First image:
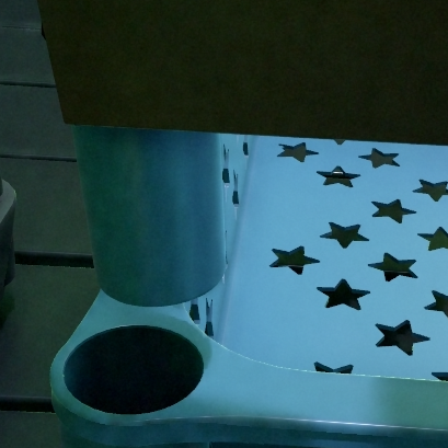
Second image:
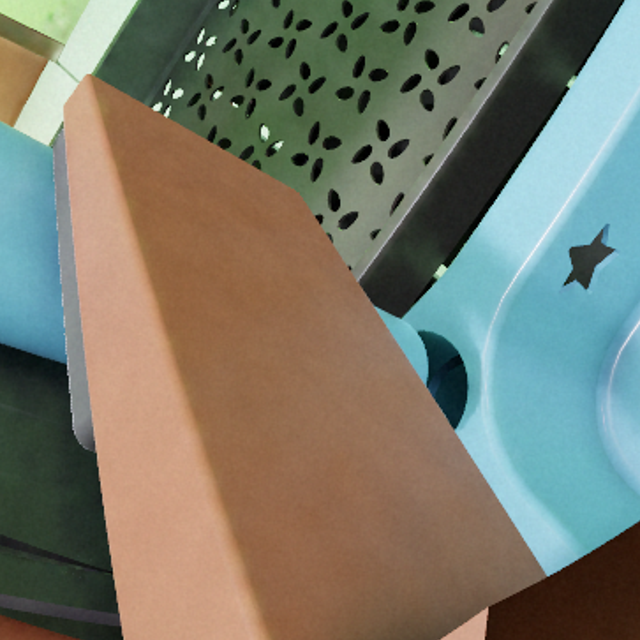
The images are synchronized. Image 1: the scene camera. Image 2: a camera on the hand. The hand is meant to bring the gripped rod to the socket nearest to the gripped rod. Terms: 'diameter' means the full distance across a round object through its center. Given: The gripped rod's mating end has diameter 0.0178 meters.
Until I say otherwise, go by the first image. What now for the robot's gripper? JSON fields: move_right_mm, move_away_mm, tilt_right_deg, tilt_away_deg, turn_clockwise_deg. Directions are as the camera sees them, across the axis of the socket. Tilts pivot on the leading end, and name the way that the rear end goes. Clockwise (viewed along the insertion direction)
{"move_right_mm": -4.1, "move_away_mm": -1.9, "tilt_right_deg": 4, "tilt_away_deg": -2, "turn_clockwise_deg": 0}
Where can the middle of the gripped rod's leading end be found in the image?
(162, 276)
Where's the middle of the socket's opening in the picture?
(134, 366)
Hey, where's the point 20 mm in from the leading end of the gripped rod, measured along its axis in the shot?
(148, 143)
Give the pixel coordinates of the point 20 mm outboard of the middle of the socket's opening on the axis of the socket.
(130, 248)
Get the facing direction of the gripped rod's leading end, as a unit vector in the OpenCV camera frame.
[0.00, 0.87, 0.50]
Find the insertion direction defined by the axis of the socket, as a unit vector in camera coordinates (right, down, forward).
[-0.08, 0.85, 0.52]
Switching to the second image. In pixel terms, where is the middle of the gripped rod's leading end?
(379, 381)
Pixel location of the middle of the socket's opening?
(411, 393)
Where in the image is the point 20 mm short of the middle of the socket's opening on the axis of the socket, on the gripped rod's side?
(325, 372)
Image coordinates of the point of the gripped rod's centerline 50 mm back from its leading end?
(51, 256)
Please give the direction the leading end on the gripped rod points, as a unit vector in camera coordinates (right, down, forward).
[0.75, 0.39, 0.54]
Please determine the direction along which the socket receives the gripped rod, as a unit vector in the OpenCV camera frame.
[0.73, 0.34, 0.60]
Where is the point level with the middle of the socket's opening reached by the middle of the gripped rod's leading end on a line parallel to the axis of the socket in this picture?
(436, 395)
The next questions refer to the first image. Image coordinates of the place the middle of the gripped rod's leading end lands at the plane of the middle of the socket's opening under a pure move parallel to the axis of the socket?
(163, 356)
